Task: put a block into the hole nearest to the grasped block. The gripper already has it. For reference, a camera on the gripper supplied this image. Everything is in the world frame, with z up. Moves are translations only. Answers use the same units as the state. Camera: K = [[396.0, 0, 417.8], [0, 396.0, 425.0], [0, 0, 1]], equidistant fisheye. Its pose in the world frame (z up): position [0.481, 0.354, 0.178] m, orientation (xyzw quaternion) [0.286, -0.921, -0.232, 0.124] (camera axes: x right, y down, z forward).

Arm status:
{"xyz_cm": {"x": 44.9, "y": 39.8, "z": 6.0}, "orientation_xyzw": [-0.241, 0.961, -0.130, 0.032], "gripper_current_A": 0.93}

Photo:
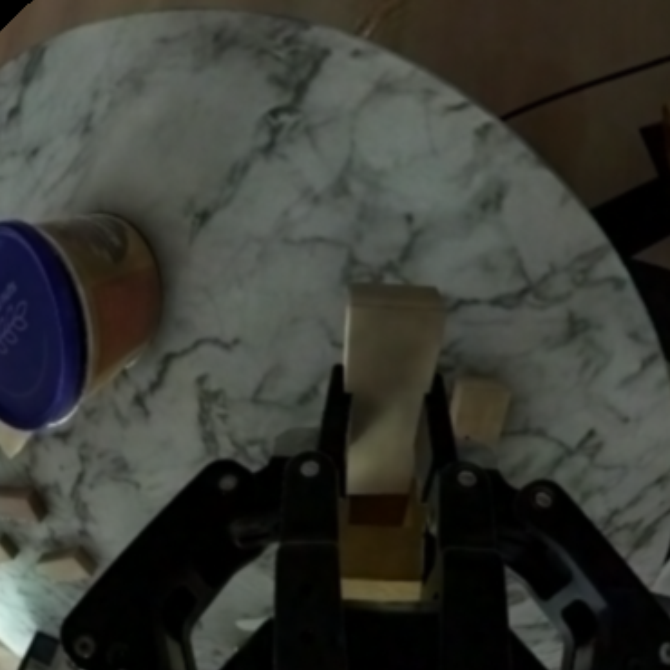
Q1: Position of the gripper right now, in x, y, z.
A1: {"x": 44.9, "y": 39.8, "z": 6.0}

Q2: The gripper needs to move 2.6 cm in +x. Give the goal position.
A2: {"x": 47.5, "y": 39.8, "z": 6.0}

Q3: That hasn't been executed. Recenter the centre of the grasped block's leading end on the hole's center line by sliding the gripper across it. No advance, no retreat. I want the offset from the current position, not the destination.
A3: {"x": -0.4, "y": -0.1, "z": 0.4}
